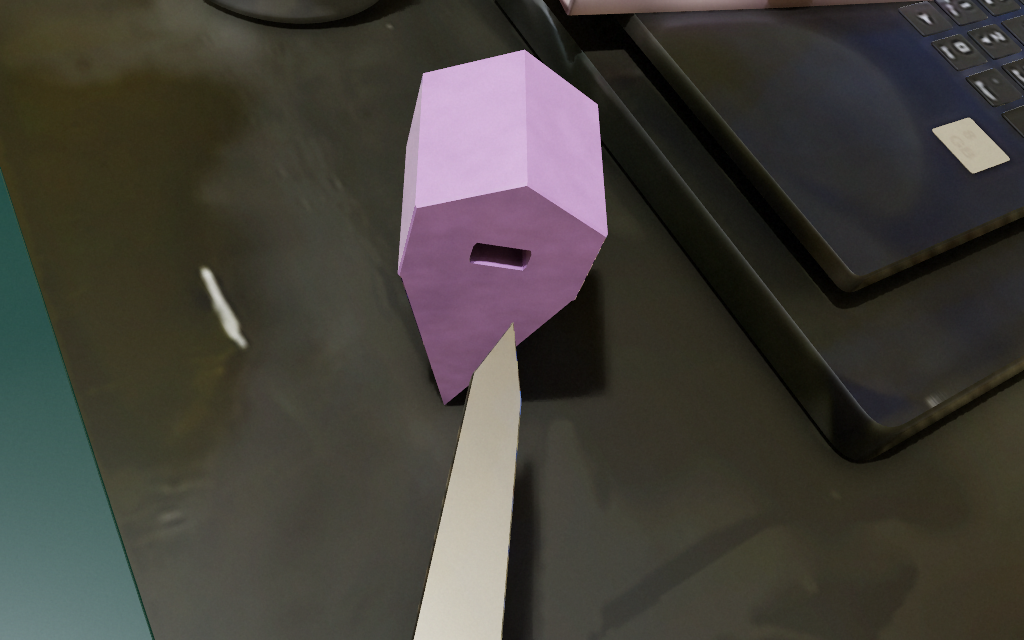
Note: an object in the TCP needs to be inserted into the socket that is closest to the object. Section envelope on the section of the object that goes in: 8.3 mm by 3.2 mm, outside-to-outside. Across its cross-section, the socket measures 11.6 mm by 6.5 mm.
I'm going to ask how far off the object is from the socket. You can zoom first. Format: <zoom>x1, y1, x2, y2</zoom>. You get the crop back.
<zoom>350, 130, 690, 470</zoom>
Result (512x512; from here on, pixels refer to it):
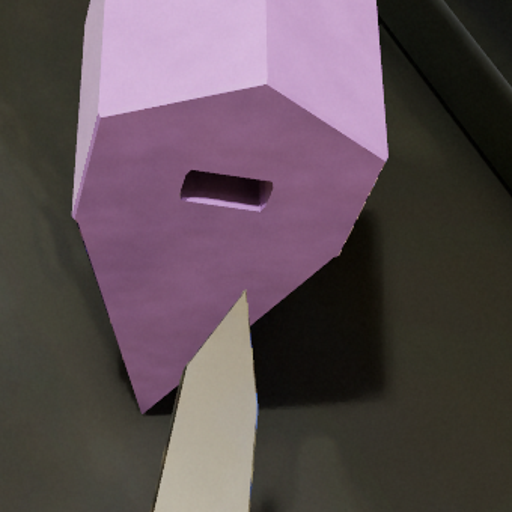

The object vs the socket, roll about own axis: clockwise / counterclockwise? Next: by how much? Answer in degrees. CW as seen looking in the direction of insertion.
counterclockwise, 2°

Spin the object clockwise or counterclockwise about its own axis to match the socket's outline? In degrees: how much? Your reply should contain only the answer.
clockwise, 2°

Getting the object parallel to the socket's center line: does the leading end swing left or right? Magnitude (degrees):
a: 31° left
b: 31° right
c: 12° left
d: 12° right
c

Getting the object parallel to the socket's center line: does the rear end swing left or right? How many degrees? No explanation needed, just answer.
right, 12°

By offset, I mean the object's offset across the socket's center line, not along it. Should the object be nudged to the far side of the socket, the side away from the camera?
Yes

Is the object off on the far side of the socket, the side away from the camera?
No
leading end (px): (243, 293)
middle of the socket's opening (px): (226, 191)
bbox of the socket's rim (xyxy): [177, 169, 275, 212]
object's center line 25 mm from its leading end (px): (199, 470)
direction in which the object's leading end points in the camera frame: [0.20, -0.80, 0.57]
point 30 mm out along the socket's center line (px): (226, 387)
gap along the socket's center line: 19 mm
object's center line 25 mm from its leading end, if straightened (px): (245, 475)
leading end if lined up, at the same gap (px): (226, 308)
